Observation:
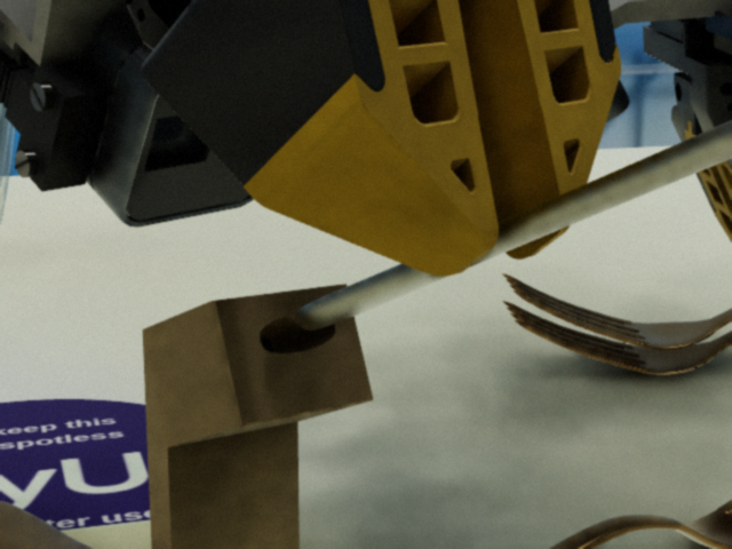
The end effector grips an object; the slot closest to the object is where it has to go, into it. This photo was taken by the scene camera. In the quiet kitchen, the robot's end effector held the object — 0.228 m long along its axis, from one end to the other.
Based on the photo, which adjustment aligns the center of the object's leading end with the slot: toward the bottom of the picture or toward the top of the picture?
down

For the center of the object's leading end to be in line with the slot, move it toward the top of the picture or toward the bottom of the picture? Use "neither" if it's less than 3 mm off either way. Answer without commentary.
neither

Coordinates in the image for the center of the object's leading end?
x=310, y=318

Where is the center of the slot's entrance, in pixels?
x=298, y=332

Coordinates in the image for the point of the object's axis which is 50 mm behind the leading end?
x=476, y=247

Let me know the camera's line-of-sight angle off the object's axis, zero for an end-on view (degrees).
39.5°

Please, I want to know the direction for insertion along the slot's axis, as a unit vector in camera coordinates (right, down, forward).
[-0.62, 0.24, 0.74]

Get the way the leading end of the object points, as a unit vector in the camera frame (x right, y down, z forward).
[-0.61, 0.27, 0.74]

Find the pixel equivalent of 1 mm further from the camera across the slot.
3.8

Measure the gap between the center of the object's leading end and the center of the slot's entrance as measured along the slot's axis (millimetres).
5 mm

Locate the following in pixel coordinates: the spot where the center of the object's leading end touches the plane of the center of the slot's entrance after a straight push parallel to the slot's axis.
x=295, y=324

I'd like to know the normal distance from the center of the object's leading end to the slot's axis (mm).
2 mm
